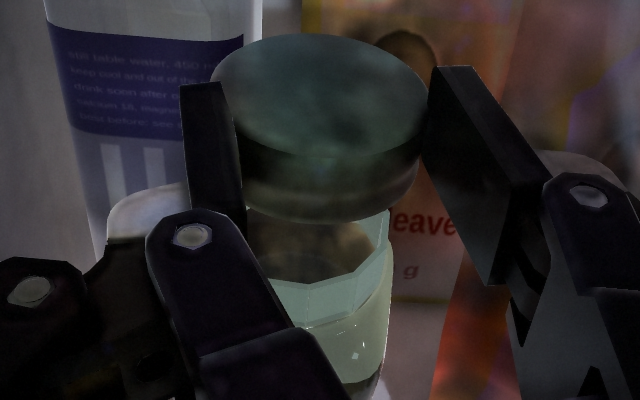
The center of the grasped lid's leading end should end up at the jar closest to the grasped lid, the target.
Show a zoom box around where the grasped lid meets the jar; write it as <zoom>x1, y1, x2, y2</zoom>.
<zoom>150, 40, 490, 380</zoom>
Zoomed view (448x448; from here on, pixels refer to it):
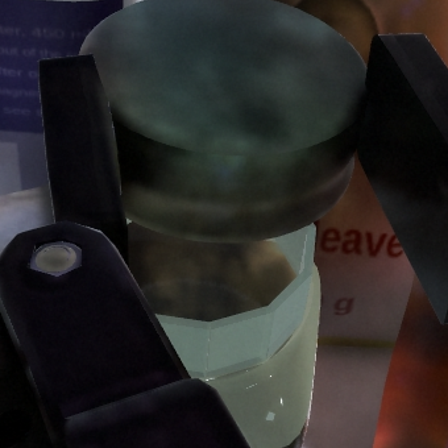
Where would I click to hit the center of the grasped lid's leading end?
[215, 146]
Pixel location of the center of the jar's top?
[195, 232]
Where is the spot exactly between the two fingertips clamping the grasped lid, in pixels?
[230, 105]
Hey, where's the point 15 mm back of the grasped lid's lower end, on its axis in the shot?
[223, 66]
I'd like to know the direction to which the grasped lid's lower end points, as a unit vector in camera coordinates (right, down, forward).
[-0.09, 0.75, 0.65]
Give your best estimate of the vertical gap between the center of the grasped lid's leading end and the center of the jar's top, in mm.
10.3 mm
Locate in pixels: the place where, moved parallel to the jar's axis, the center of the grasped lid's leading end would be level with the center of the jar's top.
[211, 193]
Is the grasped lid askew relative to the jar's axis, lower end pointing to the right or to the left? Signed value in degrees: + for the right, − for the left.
-1
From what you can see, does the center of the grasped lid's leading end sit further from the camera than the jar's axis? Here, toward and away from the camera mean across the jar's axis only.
yes
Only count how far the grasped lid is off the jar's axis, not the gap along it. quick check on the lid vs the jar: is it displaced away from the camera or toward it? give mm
away from the camera, 9.3 mm
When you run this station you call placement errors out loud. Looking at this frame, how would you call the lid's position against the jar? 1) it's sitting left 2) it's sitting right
2
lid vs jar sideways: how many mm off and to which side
2.1 mm, right
